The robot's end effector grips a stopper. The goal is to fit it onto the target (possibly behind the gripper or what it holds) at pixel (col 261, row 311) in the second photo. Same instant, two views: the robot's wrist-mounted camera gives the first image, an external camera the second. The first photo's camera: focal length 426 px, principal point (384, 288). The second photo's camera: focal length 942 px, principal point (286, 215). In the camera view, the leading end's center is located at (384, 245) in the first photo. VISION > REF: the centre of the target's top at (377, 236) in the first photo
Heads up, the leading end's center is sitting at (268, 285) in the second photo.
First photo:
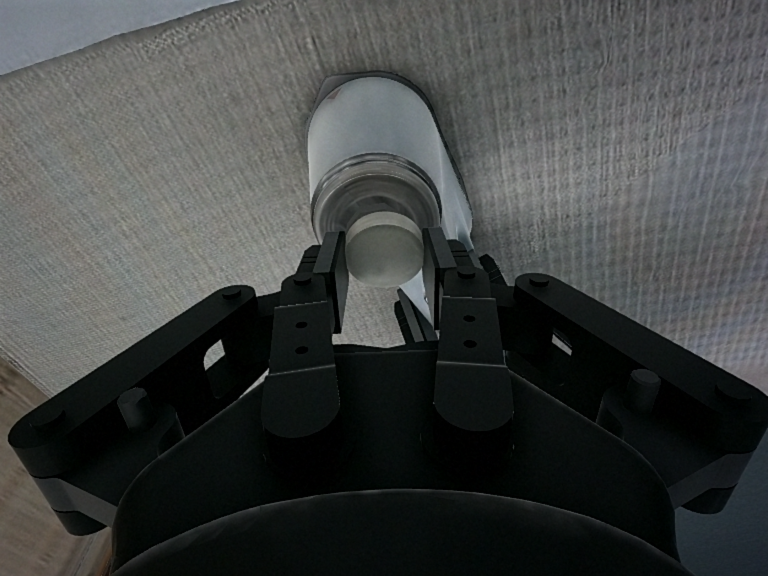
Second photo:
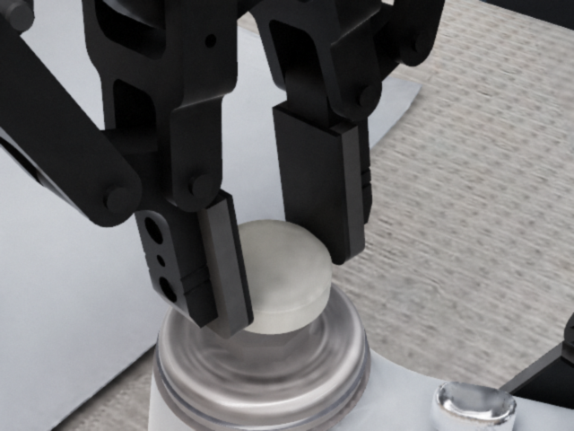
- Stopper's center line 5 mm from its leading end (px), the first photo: (384, 253)
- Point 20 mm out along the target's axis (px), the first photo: (377, 265)
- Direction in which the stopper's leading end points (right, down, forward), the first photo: [-0.03, -0.67, 0.74]
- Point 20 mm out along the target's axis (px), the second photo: (260, 253)
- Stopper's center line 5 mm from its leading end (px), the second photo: (269, 271)
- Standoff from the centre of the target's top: 7.2 mm
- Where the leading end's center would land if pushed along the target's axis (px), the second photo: (268, 305)
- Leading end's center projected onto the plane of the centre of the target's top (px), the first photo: (383, 235)
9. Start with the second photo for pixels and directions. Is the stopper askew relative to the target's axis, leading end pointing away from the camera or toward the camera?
Away
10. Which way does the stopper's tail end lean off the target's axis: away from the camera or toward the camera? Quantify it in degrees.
4 degrees toward
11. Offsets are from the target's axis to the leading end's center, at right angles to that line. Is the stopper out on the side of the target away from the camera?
Yes
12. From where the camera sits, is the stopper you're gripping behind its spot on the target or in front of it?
Behind
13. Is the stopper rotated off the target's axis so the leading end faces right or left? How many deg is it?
3 degrees left
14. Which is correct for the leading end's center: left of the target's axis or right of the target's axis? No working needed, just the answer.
Right
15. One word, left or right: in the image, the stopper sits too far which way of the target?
right
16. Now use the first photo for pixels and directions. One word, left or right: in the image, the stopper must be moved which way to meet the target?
left
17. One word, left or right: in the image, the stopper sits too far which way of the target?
right
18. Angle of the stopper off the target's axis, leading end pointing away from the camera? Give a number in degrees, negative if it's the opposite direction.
-4
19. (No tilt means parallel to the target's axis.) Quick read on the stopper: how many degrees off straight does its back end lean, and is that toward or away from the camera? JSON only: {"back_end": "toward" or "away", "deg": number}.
{"back_end": "away", "deg": 4}
